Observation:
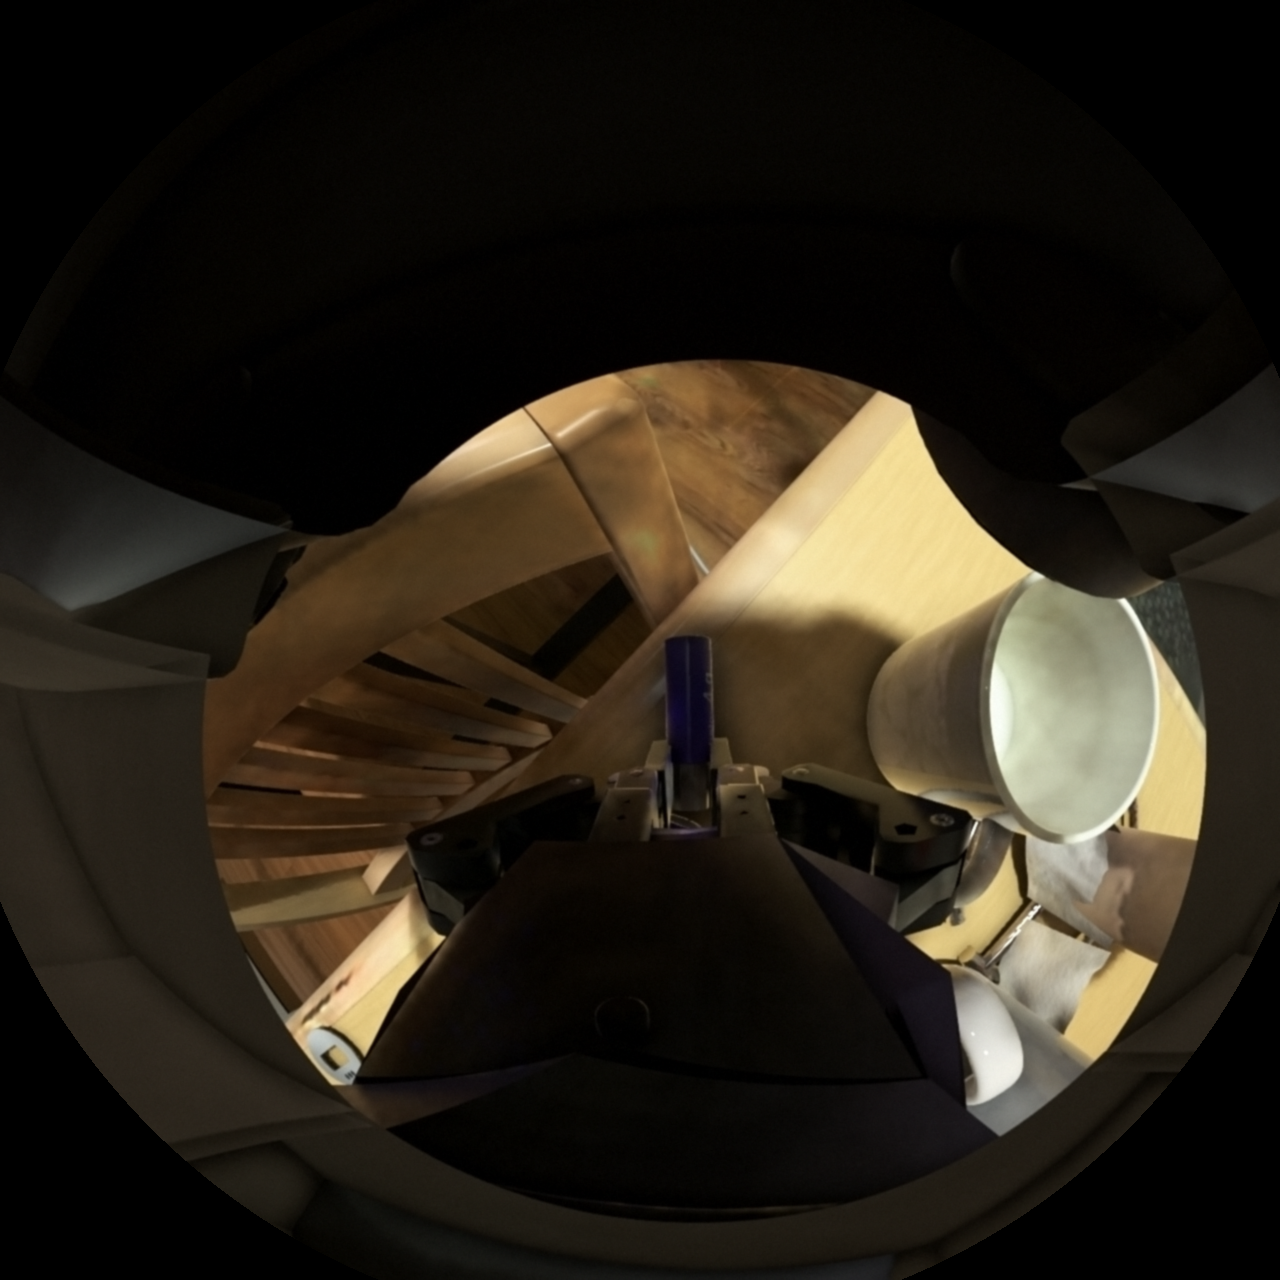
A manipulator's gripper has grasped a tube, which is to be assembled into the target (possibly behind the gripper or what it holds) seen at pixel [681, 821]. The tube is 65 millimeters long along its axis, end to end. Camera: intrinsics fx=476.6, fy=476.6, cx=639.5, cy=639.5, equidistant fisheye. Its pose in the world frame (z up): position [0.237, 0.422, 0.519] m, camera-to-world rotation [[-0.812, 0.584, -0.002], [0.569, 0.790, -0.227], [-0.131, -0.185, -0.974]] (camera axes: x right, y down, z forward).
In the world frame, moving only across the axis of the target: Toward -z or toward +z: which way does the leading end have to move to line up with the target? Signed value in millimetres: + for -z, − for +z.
5.7

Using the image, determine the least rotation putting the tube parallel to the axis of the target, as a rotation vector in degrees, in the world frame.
[0, 0, -21]

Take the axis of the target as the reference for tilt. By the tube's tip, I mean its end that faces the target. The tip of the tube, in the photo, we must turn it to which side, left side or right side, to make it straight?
left

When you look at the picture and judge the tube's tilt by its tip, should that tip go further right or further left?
The tip should go further left.

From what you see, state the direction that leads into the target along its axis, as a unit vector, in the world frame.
[0.82, 0.57, 0.00]

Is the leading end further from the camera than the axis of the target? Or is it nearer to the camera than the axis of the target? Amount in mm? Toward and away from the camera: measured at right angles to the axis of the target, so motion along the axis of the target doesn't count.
5.6 mm nearer

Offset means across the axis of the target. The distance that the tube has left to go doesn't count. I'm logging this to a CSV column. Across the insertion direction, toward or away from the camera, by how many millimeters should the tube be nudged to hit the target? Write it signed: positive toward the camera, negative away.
-5.6

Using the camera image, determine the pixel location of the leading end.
(691, 808)

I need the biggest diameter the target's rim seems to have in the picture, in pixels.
38

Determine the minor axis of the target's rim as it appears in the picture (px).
7

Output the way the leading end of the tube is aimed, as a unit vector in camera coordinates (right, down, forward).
[0.01, 0.98, -0.19]

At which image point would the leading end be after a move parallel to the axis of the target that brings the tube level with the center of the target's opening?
(684, 825)

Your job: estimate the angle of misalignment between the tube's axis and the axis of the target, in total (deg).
21
